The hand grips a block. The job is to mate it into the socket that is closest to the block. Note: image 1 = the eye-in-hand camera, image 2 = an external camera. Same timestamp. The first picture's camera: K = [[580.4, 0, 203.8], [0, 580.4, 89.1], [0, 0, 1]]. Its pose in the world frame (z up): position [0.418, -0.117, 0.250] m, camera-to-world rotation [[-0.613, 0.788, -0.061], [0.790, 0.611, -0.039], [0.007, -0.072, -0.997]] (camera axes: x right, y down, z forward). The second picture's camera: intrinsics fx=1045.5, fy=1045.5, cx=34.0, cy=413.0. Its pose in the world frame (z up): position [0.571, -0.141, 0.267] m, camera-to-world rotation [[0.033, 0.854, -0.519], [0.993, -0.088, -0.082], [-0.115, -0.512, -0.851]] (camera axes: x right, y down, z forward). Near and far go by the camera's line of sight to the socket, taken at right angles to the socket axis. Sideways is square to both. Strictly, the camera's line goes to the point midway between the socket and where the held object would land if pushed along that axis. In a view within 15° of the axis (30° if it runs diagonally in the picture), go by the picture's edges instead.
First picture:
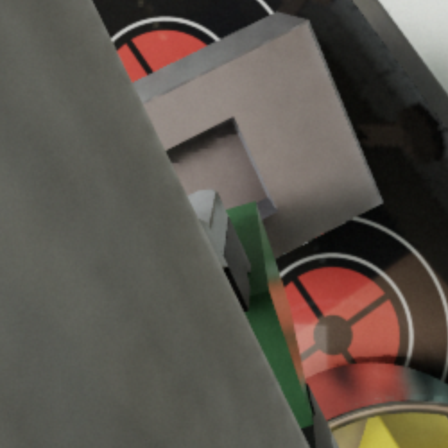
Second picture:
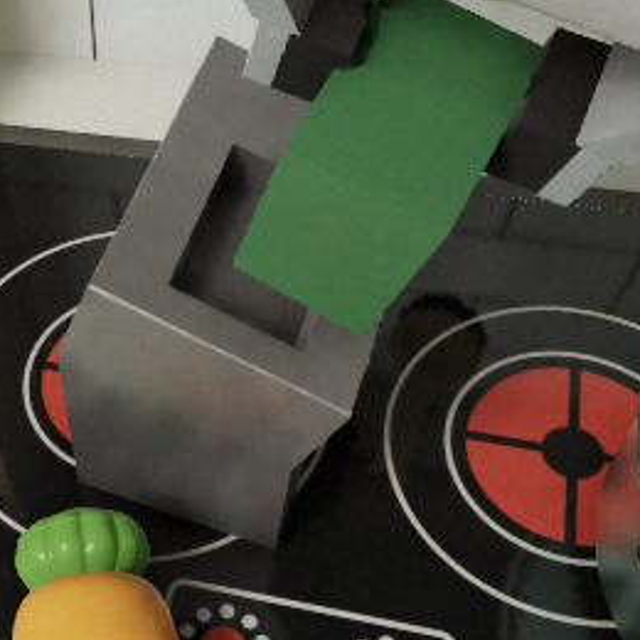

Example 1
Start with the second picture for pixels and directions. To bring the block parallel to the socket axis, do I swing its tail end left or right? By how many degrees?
Right, 4°

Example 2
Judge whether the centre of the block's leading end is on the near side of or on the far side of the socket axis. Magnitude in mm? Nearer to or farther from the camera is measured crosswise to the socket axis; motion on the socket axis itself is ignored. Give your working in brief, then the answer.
The second picture: leading end at x=342, y=221, socket at x=267, y=243
The first picture: leading end at x=194, y=276, socket at x=186, y=200
Let g be the gap along the axis, d the offset away from the second picture's camera, and s the offset to the right in the second picture
s ≈ 9.2 mm
In the second picture it looks 10.5 mm out along the axis: 0.66 g + 0.75 d - 0.02 s = 10.5
In the first picture it looks -4.3 mm across the axis (right is positive): 1.0 d - 0.08 s = -4.3
Solving: g = 20.2 mm, d = -3.6 mm
Final answer: Near side, 3.6 mm

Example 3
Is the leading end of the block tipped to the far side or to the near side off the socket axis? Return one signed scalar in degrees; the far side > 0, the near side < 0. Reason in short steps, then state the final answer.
Leading end at x=342, y=221
30 mm back along its center line: x=401, y=127
If it were straight, that would be at x=429, y=111
The difference has a component of 25.6 px to the near side
At about 4.49 px/mm, that's 25.6 / 4.49 = 5.7 mm
Its tail end leans asin(5.7 / 30) = 11° that way, so its leading end points to the far side
Final answer: +11

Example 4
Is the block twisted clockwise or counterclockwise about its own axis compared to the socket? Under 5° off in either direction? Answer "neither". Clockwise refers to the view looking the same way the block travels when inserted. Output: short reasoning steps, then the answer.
Across its leading end, its midline runs from x=279, y=187 to x=407, y=256
Matched to the socket, that would run from x=275, y=194 to x=410, y=249
So it's rolled about 7° clockwise
Final answer: Clockwise

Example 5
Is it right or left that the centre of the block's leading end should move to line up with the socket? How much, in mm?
Left, 9.2 mm

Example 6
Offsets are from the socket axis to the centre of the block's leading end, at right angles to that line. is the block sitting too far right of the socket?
yes
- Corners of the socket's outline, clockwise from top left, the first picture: x=88, y=189, x=233, y=116, x=278, y=211, x=141, y=282
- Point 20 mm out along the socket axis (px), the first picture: x=199, y=235
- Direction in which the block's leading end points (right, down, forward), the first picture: [0.03, -0.19, 0.98]
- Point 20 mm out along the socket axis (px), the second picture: x=309, y=182
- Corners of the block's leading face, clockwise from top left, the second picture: x=324, y=114, x=450, y=180, x=362, y=337, x=231, y=265
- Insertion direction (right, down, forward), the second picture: [-0.19, 0.41, 0.89]
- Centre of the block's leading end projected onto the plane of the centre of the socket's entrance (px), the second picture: x=296, y=280
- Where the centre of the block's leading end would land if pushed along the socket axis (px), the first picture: x=182, y=236
